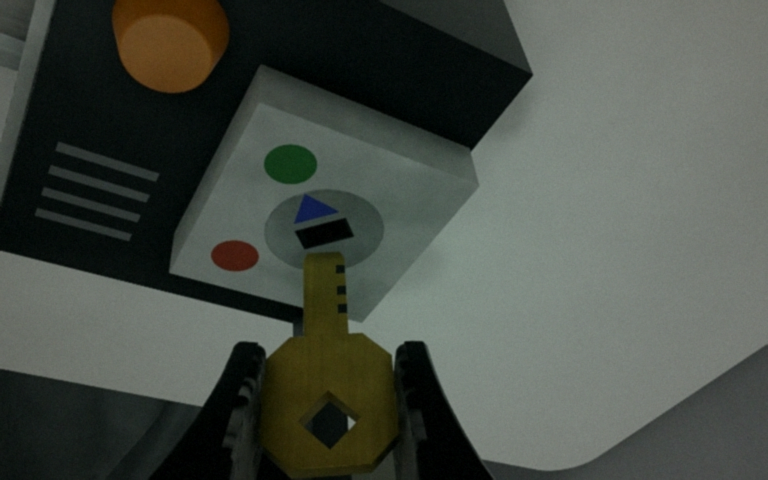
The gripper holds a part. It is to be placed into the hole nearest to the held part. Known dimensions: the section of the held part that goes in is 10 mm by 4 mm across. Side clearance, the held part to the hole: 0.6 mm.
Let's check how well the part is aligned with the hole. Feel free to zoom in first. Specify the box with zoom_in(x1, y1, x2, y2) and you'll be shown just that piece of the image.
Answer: zoom_in(230, 170, 440, 380)
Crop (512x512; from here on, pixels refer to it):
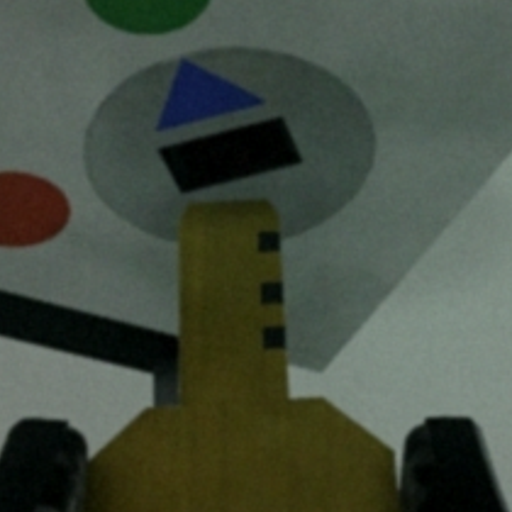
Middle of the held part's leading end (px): [228, 204]
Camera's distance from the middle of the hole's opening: 18.4 cm
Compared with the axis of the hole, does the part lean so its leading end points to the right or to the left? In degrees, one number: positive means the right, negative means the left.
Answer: +1
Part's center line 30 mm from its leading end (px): [237, 472]
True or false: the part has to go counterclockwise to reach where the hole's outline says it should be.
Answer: True.
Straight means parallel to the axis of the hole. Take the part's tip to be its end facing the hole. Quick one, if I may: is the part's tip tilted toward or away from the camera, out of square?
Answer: Toward
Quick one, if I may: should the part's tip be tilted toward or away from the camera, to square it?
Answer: Away
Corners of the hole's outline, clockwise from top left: [165, 151], [277, 121], [295, 160], [185, 188]
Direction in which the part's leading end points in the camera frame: [-0.08, -0.78, 0.62]
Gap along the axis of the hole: 7.4 mm
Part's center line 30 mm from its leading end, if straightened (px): [241, 458]
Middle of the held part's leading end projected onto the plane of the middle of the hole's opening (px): [225, 151]
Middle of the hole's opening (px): [230, 155]
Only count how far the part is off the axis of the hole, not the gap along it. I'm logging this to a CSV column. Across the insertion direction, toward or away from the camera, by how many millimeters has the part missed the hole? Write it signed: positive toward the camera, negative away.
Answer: 0.7
